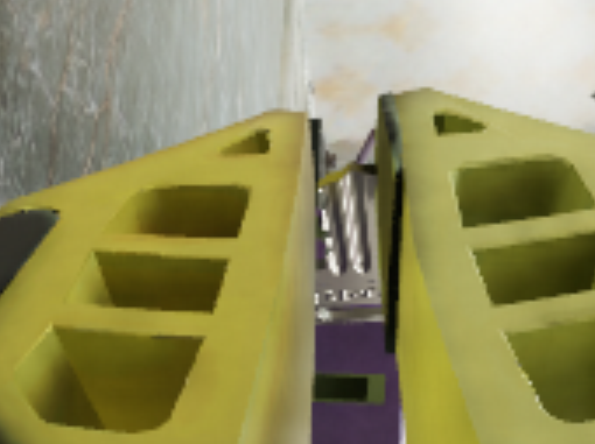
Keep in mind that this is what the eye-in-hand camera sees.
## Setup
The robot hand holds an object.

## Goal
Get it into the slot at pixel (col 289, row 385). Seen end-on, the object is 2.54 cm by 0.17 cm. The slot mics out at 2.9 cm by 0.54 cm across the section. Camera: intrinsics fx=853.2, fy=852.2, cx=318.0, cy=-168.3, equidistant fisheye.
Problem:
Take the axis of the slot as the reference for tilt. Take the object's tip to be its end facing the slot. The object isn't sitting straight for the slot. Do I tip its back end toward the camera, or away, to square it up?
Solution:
Away
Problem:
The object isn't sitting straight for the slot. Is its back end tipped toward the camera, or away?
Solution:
Toward
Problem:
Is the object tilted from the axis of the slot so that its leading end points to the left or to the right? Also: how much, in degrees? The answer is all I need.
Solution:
1° right
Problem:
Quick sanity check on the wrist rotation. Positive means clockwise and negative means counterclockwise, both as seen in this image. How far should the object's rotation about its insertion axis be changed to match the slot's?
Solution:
6°
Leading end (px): [365, 317]
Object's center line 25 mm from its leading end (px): [359, 258]
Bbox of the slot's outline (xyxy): [210, 368, 368, 400]
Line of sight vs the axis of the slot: 28°
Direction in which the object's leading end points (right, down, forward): [0.08, 0.79, 0.61]
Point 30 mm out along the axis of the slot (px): [269, 303]
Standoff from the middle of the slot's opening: 26 mm
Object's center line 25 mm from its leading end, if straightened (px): [357, 227]
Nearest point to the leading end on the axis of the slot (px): [272, 316]
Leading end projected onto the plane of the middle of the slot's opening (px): [371, 386]
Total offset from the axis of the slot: 15 mm
